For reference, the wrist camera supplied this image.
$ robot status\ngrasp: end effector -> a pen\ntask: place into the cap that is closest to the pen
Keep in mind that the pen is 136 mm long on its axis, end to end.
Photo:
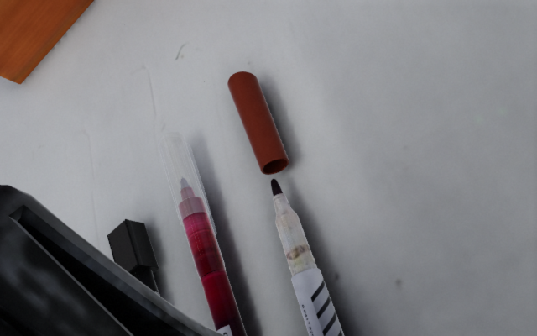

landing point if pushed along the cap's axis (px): (269, 171)
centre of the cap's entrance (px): (275, 166)
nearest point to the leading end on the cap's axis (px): (278, 174)
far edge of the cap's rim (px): (277, 172)
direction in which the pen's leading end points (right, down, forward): [-0.29, -0.84, 0.46]
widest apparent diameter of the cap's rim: 25 px
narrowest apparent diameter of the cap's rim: 12 px
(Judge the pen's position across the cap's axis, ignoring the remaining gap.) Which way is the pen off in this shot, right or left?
It's off to the left.
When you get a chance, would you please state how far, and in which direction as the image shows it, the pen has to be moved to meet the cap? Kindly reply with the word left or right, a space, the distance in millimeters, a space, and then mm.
right 2.4 mm
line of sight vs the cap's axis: 62.9°
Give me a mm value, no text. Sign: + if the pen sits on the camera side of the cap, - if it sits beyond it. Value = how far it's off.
-1.6
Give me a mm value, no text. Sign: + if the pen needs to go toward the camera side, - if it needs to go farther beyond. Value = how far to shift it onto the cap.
1.6
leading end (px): (272, 179)
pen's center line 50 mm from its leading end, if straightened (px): (324, 313)
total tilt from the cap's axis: 1.9°
